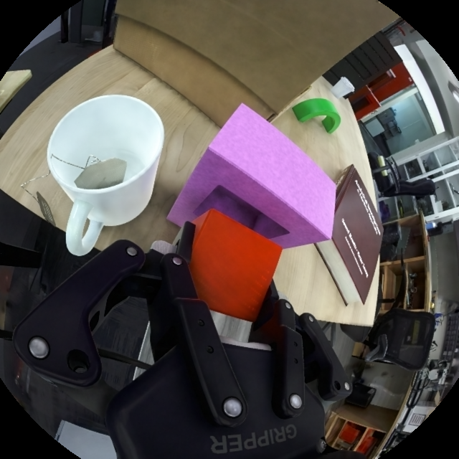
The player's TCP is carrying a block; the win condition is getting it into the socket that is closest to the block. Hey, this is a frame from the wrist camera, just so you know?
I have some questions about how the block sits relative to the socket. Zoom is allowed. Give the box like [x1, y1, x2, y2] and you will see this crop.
[180, 120, 360, 300]
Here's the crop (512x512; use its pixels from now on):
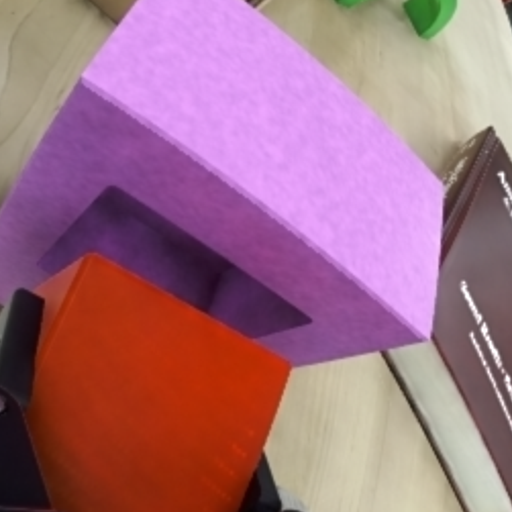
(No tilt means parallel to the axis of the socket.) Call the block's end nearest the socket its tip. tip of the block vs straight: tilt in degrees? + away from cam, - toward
-6.9°
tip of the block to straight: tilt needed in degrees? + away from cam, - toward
+6.9°
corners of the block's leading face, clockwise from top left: (32, 287), (93, 245), (296, 360), (184, 366)
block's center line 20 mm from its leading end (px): (119, 396)
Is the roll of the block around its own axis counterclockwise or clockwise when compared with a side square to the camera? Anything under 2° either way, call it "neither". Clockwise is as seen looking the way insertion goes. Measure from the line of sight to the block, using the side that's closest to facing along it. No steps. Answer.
clockwise
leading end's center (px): (150, 320)
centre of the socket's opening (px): (159, 289)
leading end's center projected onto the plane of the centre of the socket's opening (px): (160, 294)
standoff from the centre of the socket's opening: 7 mm
